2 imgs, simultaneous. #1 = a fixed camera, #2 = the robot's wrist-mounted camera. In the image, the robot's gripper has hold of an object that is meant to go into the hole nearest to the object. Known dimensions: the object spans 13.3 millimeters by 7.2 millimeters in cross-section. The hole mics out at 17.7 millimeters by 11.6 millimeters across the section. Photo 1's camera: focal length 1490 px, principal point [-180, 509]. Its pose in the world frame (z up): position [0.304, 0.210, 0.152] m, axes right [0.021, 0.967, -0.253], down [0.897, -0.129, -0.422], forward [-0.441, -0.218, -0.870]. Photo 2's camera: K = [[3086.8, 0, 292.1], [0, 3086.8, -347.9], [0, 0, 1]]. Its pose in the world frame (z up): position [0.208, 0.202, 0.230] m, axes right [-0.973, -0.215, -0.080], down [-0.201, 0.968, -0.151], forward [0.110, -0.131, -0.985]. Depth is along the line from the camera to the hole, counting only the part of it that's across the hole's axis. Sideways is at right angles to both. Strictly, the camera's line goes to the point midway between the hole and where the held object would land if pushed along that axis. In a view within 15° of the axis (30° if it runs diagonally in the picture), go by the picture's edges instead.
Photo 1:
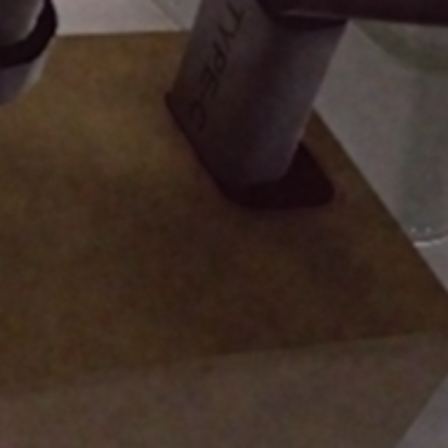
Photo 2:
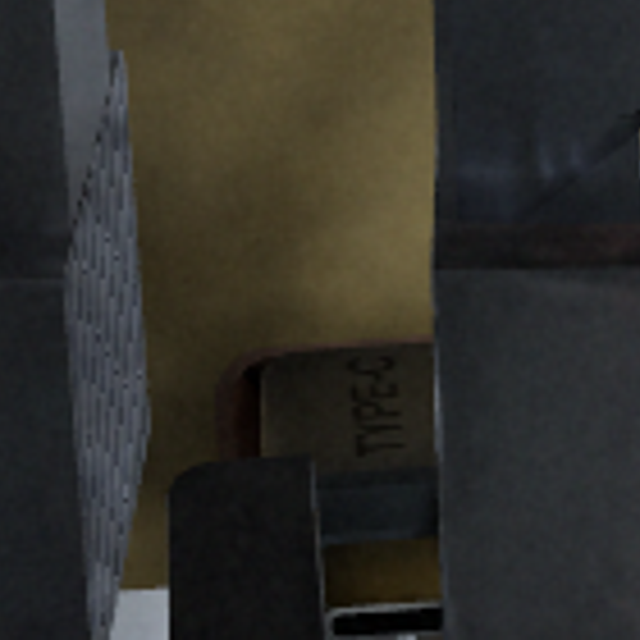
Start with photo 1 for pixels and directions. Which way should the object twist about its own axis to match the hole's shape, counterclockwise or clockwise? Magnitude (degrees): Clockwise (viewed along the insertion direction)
0°

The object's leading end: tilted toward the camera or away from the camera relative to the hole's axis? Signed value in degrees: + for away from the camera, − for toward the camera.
3

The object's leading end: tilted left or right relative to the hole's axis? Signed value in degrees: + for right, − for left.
4

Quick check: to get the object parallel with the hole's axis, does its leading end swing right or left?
left

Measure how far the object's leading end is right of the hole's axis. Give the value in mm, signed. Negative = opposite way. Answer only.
-2.2

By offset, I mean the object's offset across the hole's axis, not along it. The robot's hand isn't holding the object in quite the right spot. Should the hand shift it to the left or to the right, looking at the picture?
It should shift it to the right.

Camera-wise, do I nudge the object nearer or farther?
farther

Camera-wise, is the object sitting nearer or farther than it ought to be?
nearer
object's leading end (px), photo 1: [225, 135]
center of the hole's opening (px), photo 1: [248, 144]
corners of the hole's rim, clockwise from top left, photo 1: [154, 87], [260, 82], [346, 204], [234, 213]
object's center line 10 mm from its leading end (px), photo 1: [260, 42]
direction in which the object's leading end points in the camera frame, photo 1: [-0.07, 0.59, 0.80]
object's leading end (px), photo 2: [371, 400]
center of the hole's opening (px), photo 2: [378, 433]
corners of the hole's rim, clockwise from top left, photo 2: [226, 359], [518, 337], [526, 505], [240, 527]
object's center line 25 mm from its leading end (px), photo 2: [396, 613]
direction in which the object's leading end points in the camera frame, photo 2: [-0.03, -0.21, 0.98]
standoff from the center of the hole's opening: 1.6 mm
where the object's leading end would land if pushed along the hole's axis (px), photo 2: [370, 387]
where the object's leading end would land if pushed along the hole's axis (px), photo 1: [219, 148]

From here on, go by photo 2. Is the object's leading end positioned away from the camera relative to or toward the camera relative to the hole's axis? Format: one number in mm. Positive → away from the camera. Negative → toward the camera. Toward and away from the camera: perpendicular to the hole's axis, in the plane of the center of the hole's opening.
-3.2
